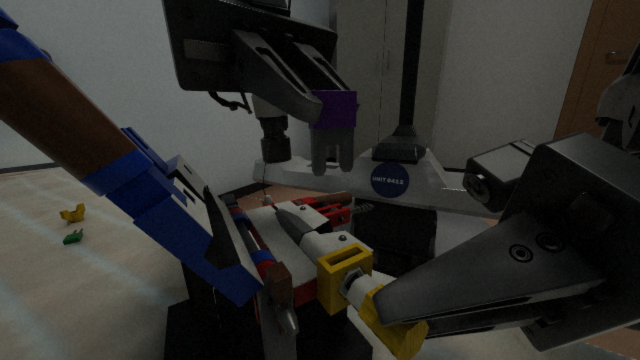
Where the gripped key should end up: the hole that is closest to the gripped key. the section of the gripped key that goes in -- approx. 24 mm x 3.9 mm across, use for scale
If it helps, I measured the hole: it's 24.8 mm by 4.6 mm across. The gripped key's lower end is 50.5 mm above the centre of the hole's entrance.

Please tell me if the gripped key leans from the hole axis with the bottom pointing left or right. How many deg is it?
0°
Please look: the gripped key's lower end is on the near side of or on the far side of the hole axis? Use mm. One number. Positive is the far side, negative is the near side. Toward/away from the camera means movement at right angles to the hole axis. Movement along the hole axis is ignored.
3
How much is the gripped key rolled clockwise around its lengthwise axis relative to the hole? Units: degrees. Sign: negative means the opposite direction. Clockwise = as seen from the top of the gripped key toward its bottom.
8
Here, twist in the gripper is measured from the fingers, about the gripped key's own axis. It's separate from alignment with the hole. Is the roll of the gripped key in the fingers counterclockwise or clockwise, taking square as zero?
Clockwise
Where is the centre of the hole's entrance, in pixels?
[344, 255]
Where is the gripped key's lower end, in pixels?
[333, 173]
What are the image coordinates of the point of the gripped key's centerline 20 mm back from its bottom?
[332, 137]
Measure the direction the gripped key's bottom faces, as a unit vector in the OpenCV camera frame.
[0.03, 0.96, 0.29]
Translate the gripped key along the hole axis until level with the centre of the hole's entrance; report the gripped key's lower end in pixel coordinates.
[333, 252]
